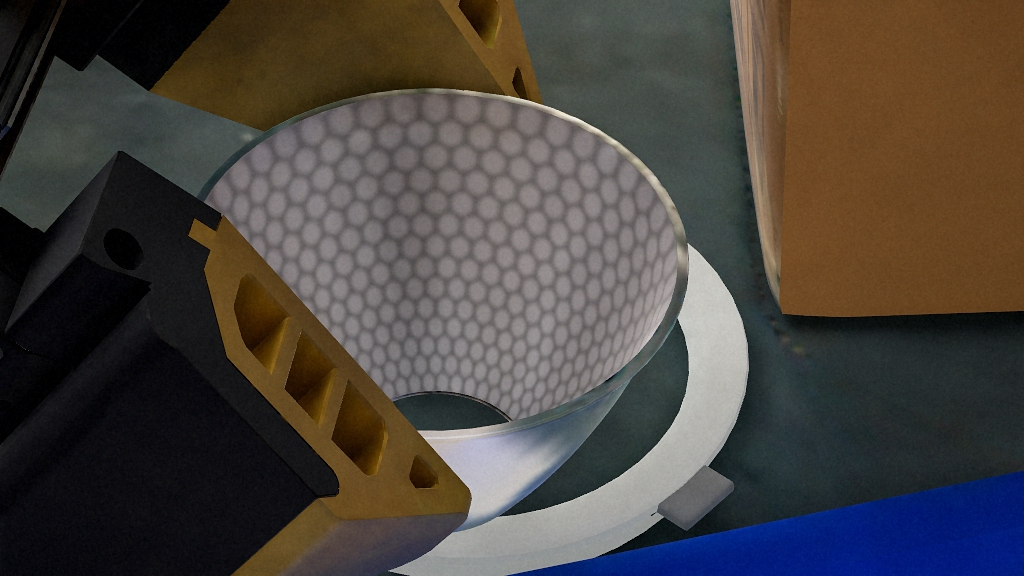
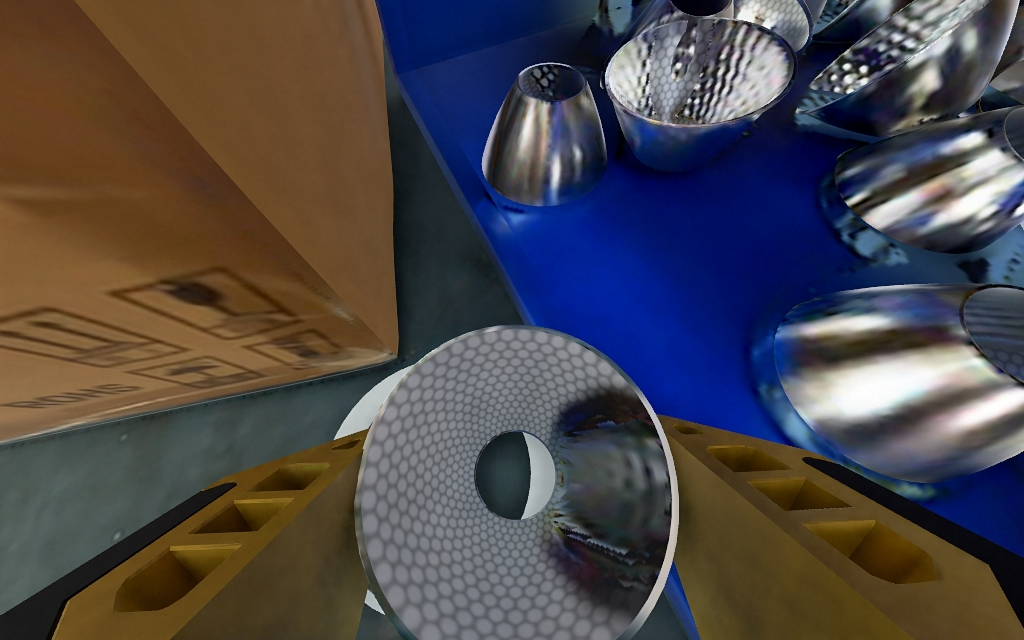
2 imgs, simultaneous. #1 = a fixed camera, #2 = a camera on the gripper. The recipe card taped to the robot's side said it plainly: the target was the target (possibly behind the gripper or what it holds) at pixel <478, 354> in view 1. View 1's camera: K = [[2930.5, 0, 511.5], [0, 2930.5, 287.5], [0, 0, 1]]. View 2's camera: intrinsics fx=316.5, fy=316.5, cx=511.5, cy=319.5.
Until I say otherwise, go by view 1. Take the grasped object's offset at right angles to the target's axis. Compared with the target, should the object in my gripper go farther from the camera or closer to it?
It should go farther from the camera.
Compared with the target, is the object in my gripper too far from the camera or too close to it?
It's too close to the camera.
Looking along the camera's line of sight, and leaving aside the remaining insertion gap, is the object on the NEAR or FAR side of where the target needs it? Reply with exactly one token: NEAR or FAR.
NEAR
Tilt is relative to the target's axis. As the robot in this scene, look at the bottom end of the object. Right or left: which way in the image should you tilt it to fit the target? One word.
right
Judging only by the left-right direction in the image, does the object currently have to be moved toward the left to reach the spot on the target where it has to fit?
No
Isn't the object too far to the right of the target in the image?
No
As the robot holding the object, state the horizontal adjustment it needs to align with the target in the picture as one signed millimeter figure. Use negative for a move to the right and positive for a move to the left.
-8.4 mm
